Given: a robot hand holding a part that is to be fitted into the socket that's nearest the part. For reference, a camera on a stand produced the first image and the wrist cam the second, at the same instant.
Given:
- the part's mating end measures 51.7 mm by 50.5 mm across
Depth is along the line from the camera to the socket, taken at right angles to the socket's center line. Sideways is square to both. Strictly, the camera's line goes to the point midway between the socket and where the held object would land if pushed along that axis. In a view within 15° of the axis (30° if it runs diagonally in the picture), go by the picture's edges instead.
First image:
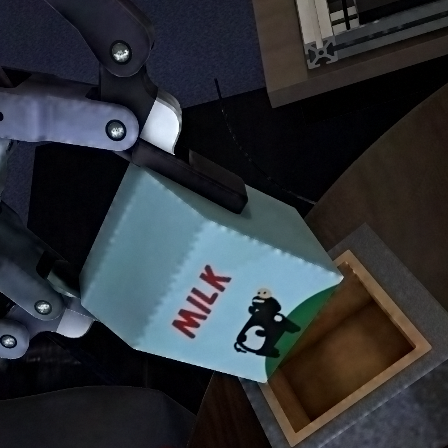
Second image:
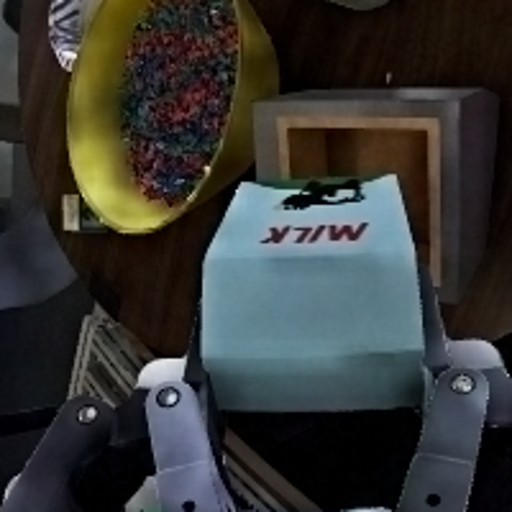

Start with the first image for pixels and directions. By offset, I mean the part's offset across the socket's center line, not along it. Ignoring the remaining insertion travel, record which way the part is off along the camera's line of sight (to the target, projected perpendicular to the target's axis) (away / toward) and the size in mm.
Away, 8.3 mm
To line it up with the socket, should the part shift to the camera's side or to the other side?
the camera's side
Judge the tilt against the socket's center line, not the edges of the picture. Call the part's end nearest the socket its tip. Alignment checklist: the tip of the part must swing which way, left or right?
left
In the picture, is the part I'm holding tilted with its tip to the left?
No
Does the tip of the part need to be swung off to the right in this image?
No.
